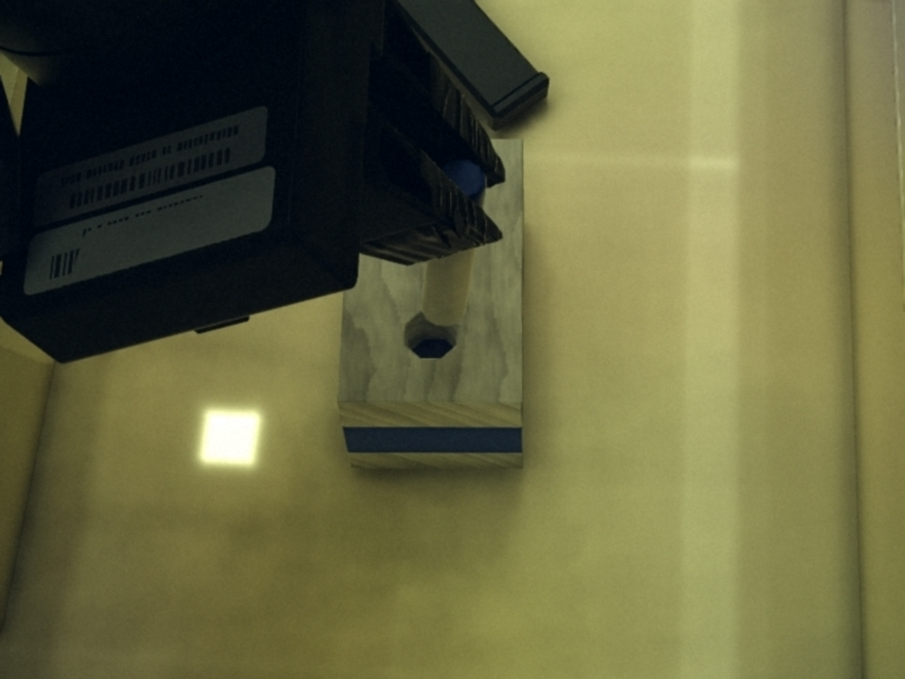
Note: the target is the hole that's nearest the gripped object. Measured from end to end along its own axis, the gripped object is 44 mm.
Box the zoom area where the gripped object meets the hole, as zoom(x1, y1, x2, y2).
zoom(340, 210, 520, 390)
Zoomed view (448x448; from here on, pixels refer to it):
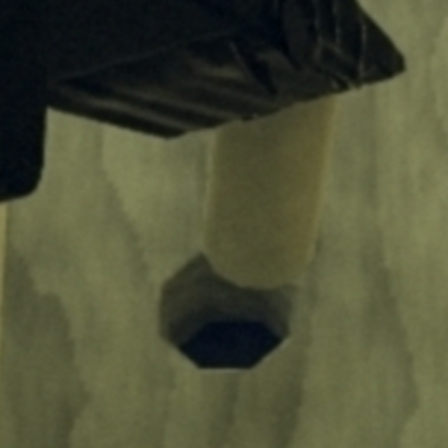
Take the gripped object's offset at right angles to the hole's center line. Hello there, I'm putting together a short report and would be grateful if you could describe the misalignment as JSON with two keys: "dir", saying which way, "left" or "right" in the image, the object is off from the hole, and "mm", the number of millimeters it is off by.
{"dir": "right", "mm": 2.9}
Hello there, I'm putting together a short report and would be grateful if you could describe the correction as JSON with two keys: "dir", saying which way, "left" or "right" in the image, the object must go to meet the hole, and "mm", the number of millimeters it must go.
{"dir": "left", "mm": 2.9}
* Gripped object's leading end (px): [257, 242]
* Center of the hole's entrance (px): [227, 310]
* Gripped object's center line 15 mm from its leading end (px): [272, 140]
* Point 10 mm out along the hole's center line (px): [220, 248]
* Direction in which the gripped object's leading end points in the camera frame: [-0.08, 0.50, 0.87]
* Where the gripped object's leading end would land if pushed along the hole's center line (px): [263, 308]
